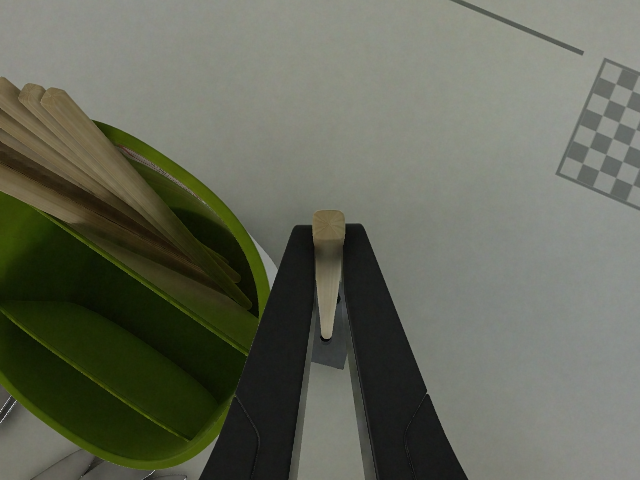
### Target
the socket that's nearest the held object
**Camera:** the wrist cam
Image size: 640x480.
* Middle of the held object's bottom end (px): (326, 333)
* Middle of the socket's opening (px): (325, 339)
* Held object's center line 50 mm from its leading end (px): (326, 321)
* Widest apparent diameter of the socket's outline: 12 px
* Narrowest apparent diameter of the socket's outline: 12 px
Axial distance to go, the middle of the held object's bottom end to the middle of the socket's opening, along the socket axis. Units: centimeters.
Hard to tell from nearly end-on: roughly 0 to 0.9 cm. A look from the side would help.
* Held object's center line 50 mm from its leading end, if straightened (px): (327, 340)
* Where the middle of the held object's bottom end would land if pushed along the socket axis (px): (326, 333)
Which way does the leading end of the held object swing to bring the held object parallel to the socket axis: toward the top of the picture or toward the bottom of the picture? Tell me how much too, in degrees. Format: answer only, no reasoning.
Up, 8°
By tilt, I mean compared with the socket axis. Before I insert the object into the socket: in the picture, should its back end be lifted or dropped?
Dropped
